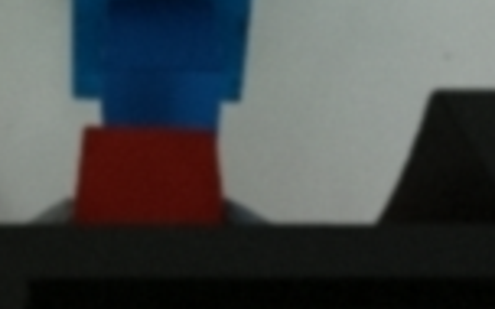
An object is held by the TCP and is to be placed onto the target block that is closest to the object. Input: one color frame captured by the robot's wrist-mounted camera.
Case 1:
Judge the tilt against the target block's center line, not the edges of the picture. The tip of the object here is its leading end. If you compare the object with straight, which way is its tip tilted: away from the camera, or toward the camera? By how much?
Away from the camera, 4 degrees
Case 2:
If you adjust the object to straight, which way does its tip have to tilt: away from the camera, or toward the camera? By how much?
Toward the camera, 4 degrees
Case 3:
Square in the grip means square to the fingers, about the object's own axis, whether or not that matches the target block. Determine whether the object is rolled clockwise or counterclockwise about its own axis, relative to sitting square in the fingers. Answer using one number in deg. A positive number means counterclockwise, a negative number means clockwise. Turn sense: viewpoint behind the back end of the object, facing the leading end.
-2
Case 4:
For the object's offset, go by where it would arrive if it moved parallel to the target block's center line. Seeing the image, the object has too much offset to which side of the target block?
The left
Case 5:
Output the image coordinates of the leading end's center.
(146, 179)
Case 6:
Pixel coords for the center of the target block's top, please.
(160, 117)
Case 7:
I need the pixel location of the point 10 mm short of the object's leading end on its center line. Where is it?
(146, 217)
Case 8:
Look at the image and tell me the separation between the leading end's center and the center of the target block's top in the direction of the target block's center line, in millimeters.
18.4 mm
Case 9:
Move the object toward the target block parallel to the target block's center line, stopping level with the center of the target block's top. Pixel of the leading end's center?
(147, 116)
